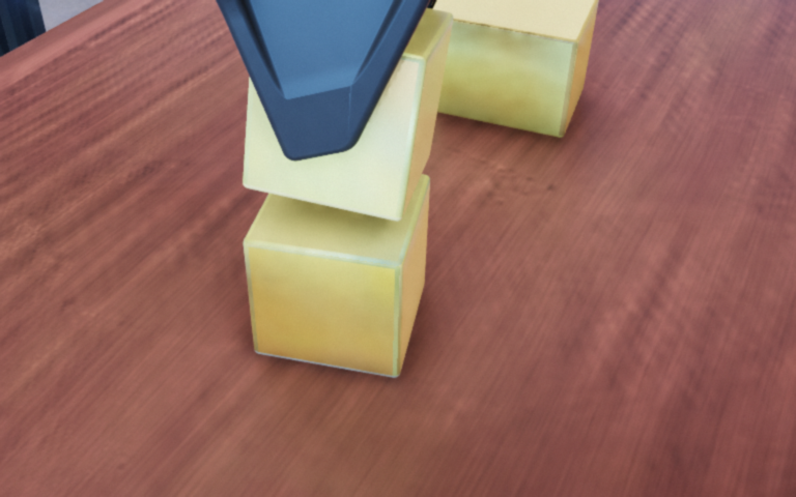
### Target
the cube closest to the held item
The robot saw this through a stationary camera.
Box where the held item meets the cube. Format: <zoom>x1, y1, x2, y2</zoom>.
<zoom>190, 60, 500, 370</zoom>
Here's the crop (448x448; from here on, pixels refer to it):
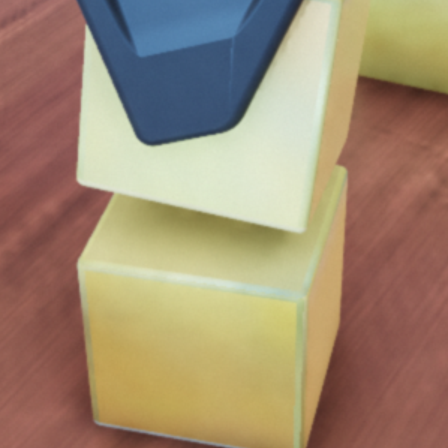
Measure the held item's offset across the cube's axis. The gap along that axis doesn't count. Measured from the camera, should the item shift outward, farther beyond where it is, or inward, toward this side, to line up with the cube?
Inward
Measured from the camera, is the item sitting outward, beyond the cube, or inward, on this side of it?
Outward
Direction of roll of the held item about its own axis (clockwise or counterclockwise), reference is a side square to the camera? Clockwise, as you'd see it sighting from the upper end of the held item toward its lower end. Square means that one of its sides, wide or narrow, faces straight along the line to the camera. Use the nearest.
Clockwise
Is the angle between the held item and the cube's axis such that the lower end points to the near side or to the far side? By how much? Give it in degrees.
10° to the near side
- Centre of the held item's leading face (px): [219, 161]
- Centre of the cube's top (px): [218, 210]
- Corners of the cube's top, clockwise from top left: [140, 134], [350, 163], [309, 298], [72, 263]
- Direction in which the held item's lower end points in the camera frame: [-0.14, 0.86, 0.49]
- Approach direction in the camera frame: [-0.02, 0.77, 0.64]
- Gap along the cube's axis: 6 mm
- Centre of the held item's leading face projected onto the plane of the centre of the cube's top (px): [220, 198]
